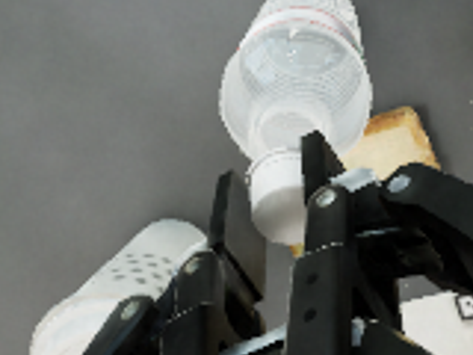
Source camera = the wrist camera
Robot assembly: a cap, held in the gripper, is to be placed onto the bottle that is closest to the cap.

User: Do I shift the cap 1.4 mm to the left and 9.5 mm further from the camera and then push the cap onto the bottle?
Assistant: No. That move goes the wrong way. Tilt the cap's rear end 10 degrees to the left and 16 degrees nearer to the camera, pivoting on its leading end. Move the cap 1.4 mm to the left and 9.5 mm nearer to the camera. Then push it straight on.
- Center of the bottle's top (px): [288, 143]
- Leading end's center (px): [288, 178]
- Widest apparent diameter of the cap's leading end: 84 px
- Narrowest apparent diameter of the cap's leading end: 64 px
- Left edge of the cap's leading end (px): [246, 177]
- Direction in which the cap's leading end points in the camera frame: [-0.04, -0.49, 0.87]
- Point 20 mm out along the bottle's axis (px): [285, 169]
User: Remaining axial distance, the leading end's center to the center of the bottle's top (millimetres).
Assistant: Hard to tell from this far: about 0 to 22 mm. A closer look would settle it.
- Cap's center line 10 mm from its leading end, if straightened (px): [287, 192]
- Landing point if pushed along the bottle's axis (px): [289, 171]
